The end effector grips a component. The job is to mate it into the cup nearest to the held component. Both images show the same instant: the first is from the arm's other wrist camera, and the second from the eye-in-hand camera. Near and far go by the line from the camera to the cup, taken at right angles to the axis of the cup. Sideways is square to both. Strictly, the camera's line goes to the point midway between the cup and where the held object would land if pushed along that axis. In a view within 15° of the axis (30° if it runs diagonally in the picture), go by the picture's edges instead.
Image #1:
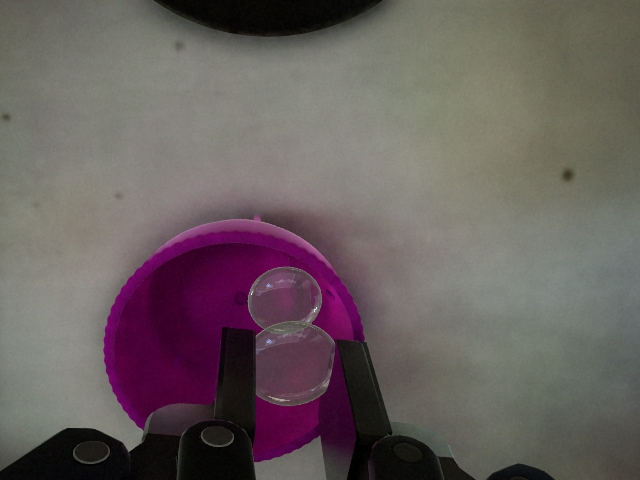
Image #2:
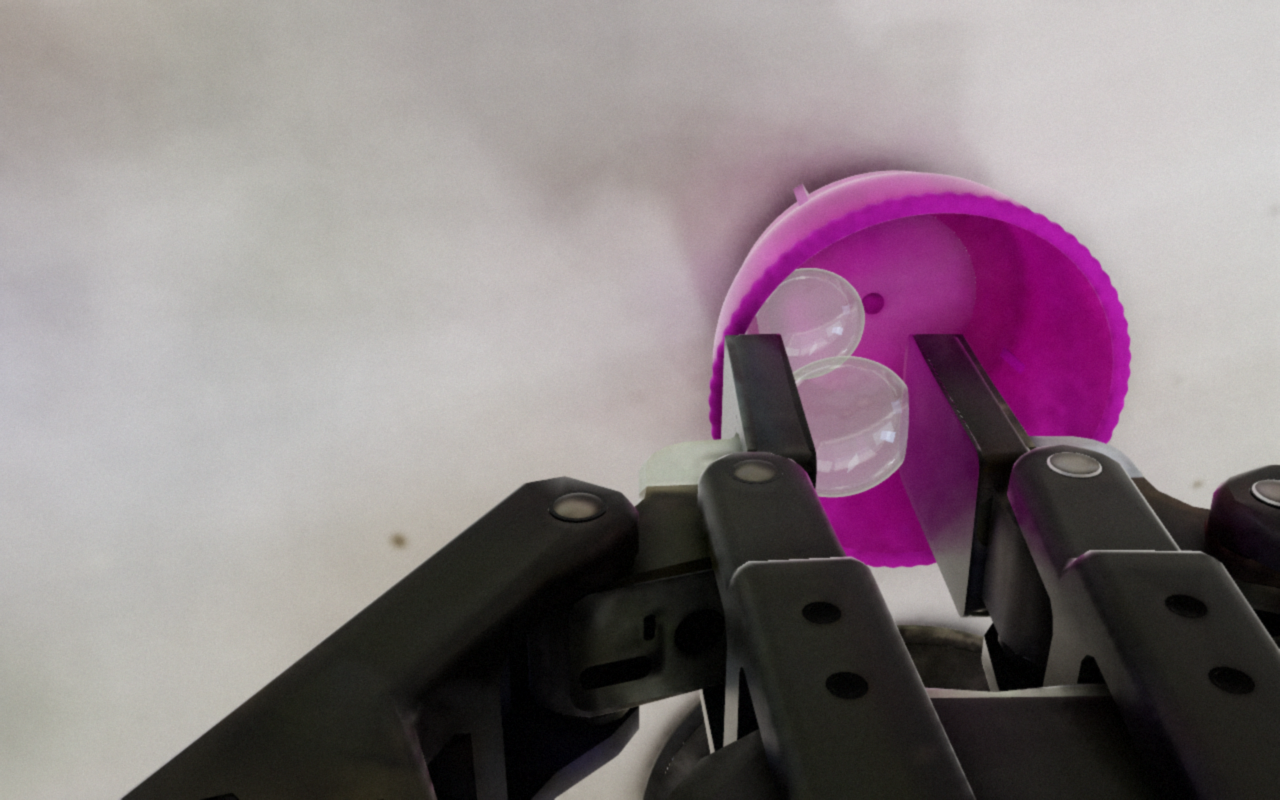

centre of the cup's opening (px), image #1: (235, 356)
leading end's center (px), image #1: (290, 358)
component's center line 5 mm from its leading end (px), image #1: (291, 370)
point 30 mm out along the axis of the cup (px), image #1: (229, 431)
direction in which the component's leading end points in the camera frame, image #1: [-0.09, -0.38, 0.92]
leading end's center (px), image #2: (835, 419)
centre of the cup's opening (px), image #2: (920, 398)
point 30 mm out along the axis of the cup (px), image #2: (981, 518)
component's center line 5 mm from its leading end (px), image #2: (841, 436)
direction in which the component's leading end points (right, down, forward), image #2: [-0.02, -0.43, 0.90]
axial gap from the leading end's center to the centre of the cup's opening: 1.8 mm
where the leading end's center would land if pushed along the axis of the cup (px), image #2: (833, 413)
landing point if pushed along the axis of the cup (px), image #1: (290, 354)
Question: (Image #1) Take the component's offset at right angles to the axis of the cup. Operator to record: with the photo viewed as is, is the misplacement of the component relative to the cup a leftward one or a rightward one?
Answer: Rightward
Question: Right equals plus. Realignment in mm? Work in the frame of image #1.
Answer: -12.4 mm
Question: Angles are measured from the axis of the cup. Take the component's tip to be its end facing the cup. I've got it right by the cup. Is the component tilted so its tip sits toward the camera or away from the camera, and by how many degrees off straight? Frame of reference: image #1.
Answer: Tip toward the camera, 3°
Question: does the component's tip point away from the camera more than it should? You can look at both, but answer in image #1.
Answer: no
